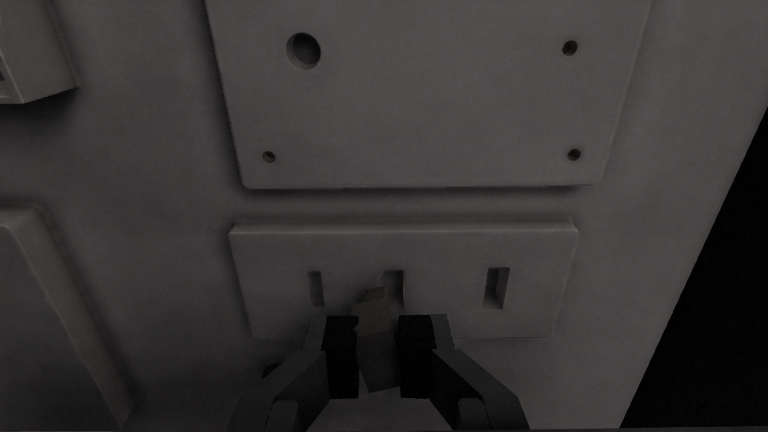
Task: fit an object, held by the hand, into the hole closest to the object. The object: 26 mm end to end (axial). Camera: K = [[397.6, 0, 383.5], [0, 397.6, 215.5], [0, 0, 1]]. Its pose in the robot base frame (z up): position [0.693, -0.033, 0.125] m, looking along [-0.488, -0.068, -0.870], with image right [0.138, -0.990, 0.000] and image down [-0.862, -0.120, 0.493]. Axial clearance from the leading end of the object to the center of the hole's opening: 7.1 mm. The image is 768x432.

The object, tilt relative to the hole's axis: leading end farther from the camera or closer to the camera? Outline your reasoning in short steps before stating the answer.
Leading end at (379, 307)
20 mm back along its center line: (379, 348)
If it were straight, that would be at (379, 353)
The difference has a component of 5.1 px closer to the camera
At about 2.34 px/mm, that's 5.1 / 2.34 = 2.2 mm
Its tail end leans asin(2.2 / 20) = 6° that way, so its leading end points farther from the camera
So: Farther
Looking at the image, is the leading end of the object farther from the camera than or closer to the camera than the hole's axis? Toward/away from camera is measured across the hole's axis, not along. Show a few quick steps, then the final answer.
Leading end at (379, 307), hole at (390, 290)
Gap along the axis ≈ 7.1 mm
Pushed straight in, it lands at (379, 294)
Its miss has a component of 3.2 px farther from the camera
Scale that way ≈ 2.15 px/mm
Offset = 3.2 / 2.15 = 1.5 mm
So: Farther
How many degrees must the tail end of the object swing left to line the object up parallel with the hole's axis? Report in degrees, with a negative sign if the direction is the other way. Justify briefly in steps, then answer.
Leading end at (379, 307)
20 mm back along its center line: (379, 348)
If it were straight, that would be at (379, 353)
The difference has a component of 0.5 px right
At about 3.33 px/mm, that's 0.5 / 3.33 = 0.2 mm
Its tail end leans asin(0.2 / 20) = 1° that way, so its leading end points left
So: 1
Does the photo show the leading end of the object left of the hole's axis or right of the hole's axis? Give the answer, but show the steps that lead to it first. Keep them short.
Leading end at (379, 307), hole at (390, 290)
Gap along the axis ≈ 7.1 mm
Pushed straight in, it lands at (379, 294)
Its miss has a component of 11.1 px left
Scale that way ≈ 2.78 px/mm
Offset = 11.1 / 2.78 = 4.0 mm
So: Left
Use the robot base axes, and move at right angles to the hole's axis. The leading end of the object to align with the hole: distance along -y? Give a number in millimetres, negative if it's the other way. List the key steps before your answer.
Move right ≈ 4.0 mm, along [0.14, -0.99, 0.00]
Move farther from the camera ≈ -1.5 mm, along [-0.99, -0.14, 0.00]
y: 4.0 × -0.99 + -1.5 × -0.14 = -3.8 mm
So: 3.8
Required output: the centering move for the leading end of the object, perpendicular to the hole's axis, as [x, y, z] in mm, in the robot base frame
[2.0, -3.7, 0.0]
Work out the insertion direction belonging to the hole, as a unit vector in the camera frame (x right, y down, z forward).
[0.00, -0.49, 0.87]
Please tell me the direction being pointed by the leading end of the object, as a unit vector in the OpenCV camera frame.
[-0.01, -0.40, 0.92]
